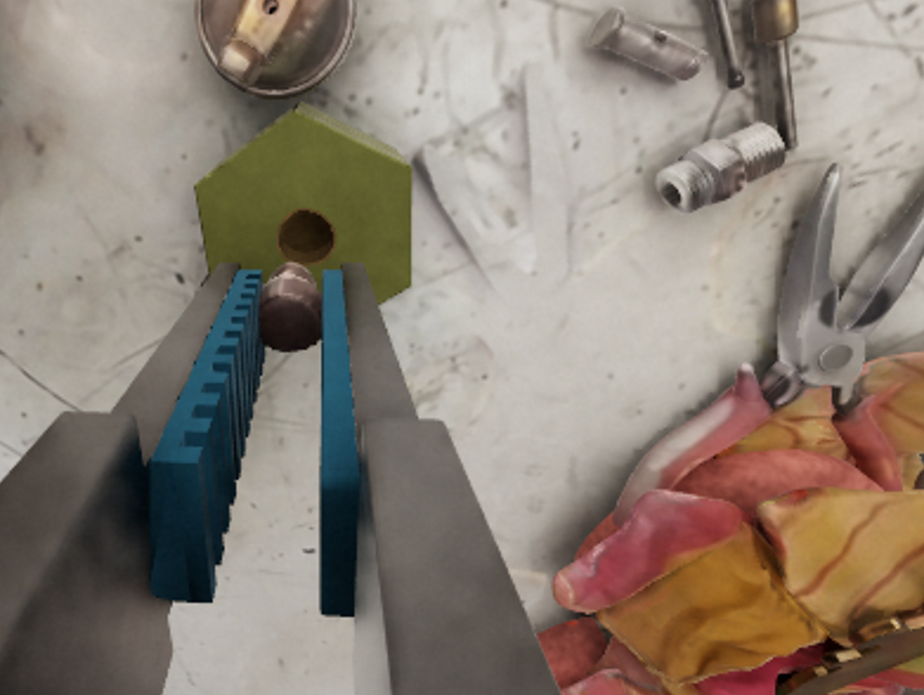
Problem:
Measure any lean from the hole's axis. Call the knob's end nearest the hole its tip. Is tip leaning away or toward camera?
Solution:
toward

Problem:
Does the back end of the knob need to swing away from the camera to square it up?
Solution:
No

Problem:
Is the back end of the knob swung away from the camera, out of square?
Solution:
Yes

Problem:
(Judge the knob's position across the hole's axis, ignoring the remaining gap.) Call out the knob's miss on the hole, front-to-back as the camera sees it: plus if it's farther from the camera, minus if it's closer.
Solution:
-1.6 mm

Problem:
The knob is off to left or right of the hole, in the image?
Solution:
Left
